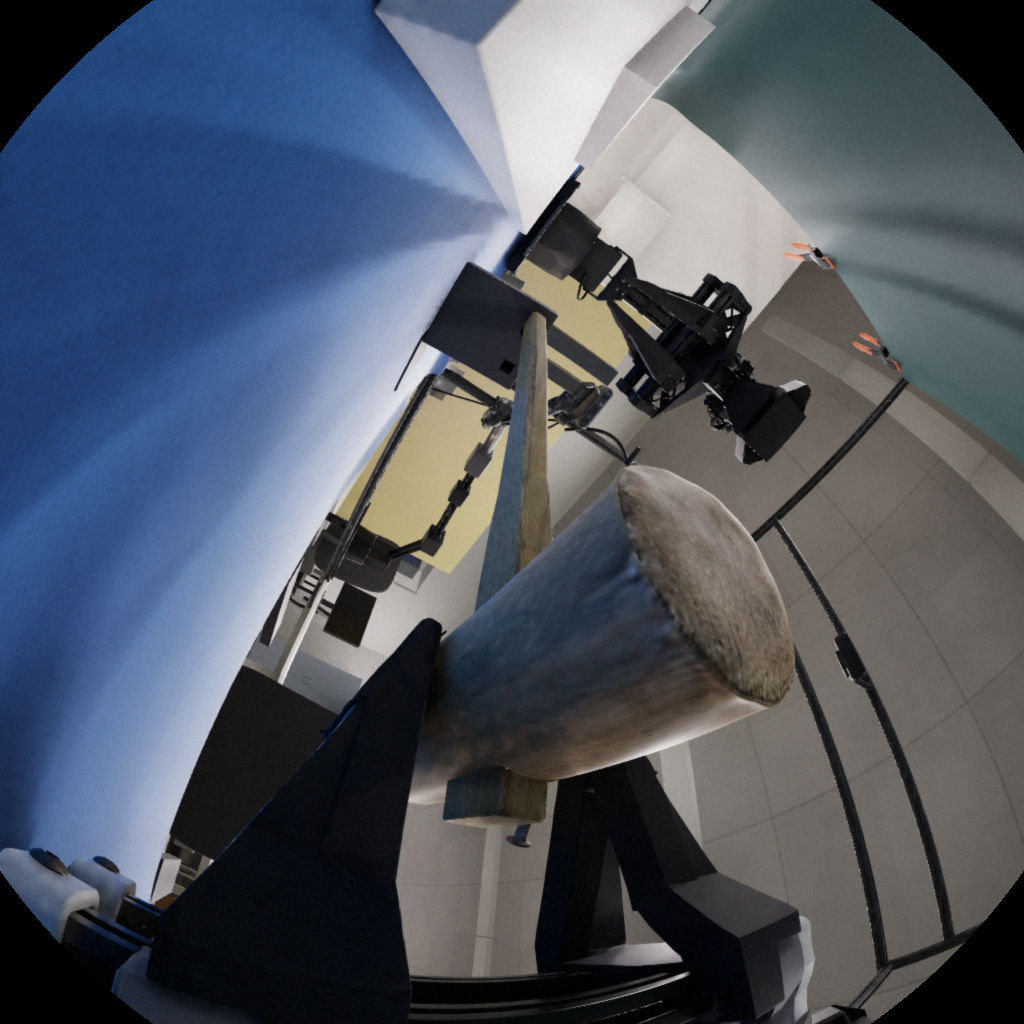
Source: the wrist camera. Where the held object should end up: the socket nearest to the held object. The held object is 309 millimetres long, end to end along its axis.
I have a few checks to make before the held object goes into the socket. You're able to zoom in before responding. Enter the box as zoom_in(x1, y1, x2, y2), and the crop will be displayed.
zoom_in(470, 270, 570, 370)
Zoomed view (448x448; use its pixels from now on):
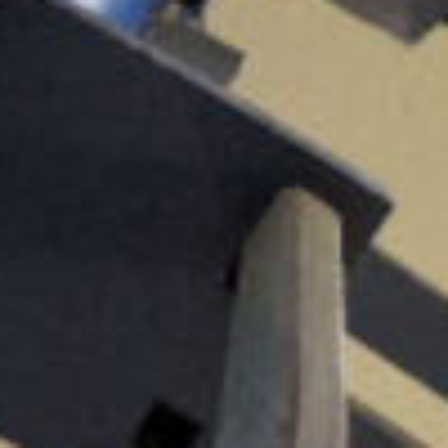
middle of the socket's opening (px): [274, 267]
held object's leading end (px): [291, 237]
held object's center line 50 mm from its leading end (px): [283, 337]
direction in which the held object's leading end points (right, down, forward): [0.07, -0.67, 0.74]
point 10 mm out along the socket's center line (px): [276, 277]
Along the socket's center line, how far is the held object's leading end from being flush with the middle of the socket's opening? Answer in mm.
Hard to tell from nearly end-on: probably 0 to 28 mm. A side view would settle it.
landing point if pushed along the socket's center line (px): [290, 234]
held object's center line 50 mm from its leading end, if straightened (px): [300, 285]
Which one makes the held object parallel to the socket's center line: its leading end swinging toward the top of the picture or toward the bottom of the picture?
down
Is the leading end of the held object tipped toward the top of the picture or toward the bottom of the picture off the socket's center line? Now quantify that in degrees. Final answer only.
up, 9.1 degrees
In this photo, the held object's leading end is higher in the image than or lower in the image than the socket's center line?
higher
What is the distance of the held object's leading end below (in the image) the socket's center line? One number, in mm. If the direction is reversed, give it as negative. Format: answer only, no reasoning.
-5.9
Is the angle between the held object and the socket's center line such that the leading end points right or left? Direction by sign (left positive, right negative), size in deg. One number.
-2.6
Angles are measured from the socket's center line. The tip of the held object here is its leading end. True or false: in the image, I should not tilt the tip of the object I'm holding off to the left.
False
